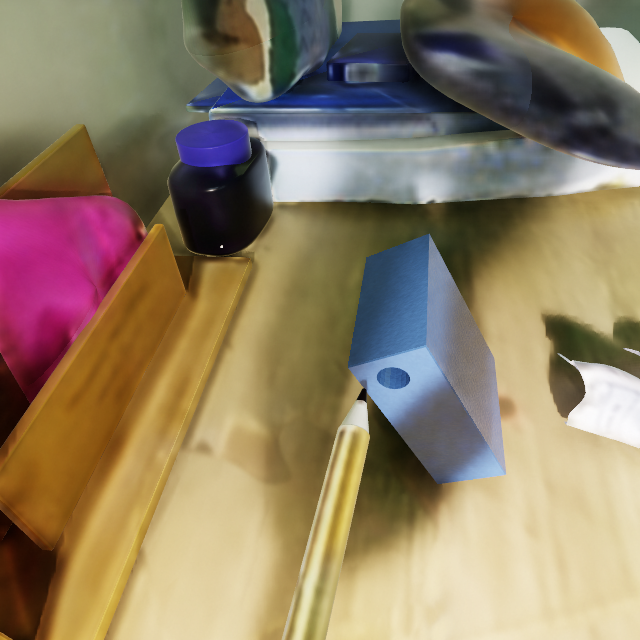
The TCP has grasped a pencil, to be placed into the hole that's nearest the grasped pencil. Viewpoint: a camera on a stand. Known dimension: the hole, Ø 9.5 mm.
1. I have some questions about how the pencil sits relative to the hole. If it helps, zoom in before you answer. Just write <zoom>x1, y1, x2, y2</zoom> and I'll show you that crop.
<zoom>280, 320, 430, 470</zoom>
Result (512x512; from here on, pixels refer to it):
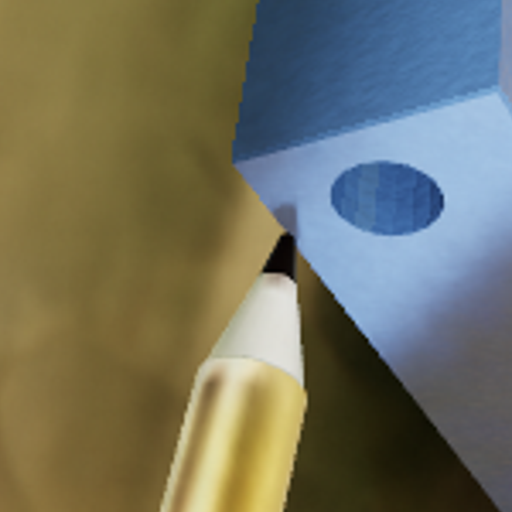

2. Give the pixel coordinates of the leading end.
[288, 233]

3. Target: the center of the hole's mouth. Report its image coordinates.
[386, 199]

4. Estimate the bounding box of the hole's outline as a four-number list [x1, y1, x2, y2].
[329, 161, 444, 235]

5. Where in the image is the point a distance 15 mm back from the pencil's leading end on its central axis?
[249, 394]

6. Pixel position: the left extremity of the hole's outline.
[329, 192]

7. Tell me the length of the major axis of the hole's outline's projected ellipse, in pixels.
116

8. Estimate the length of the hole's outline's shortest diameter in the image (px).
73

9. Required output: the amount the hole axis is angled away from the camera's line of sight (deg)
50

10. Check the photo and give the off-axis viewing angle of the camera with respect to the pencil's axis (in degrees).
56

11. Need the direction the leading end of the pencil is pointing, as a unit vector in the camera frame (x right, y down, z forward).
[0.25, -0.73, 0.64]

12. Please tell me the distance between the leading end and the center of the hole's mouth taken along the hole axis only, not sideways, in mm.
5.0

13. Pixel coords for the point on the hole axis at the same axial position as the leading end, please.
[382, 246]

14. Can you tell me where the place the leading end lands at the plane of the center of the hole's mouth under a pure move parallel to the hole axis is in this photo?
[295, 186]

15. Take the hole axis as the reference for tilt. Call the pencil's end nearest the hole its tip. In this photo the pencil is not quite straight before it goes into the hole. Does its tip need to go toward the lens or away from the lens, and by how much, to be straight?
Away from the lens, 5°

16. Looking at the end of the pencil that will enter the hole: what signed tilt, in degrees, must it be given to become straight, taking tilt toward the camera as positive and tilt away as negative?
-5°

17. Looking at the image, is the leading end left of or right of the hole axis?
left

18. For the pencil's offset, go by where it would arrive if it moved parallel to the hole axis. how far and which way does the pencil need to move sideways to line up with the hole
7.6 mm right

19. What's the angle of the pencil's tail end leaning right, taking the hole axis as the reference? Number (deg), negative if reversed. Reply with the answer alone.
-5

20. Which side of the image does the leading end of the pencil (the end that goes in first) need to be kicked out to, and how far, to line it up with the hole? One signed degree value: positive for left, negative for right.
5°
